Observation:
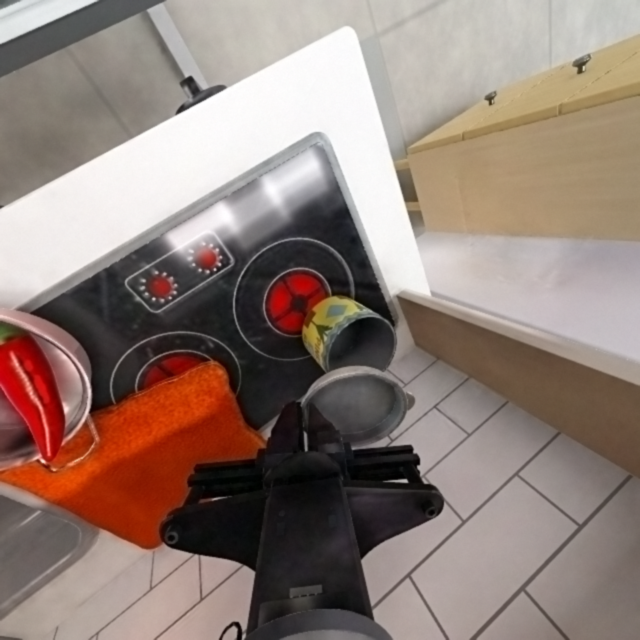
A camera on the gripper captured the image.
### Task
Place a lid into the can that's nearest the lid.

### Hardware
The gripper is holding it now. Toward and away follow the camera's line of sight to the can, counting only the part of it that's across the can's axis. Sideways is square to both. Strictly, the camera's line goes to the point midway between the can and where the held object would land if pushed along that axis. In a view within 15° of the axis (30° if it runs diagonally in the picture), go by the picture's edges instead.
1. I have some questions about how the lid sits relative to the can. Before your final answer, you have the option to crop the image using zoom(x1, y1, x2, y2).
zoom(180, 230, 440, 490)
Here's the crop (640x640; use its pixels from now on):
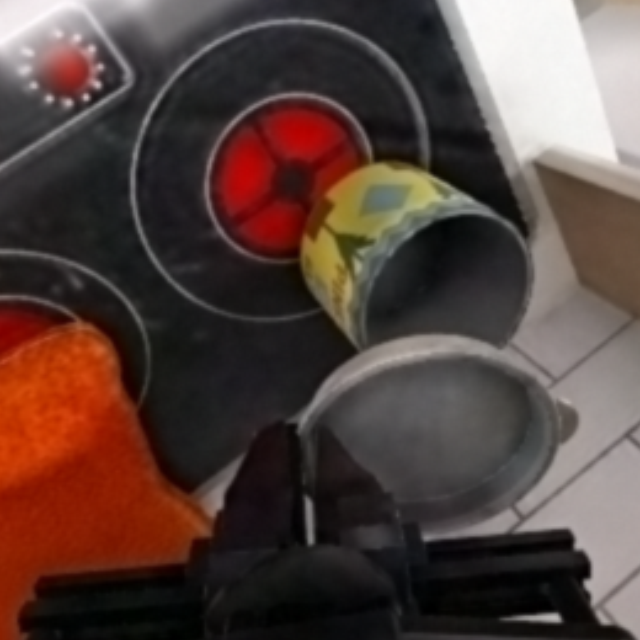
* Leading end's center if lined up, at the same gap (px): (526, 366)
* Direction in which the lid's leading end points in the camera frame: [-0.08, -0.51, 0.86]
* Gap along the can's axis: 37.4 mm
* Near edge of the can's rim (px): (399, 246)
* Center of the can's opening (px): (450, 302)
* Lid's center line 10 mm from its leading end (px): (428, 454)
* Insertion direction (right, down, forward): [-0.40, -0.34, 0.85]
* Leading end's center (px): (421, 422)
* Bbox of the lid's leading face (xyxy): [306, 333, 534, 497]
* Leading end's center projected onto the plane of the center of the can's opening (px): (359, 347)
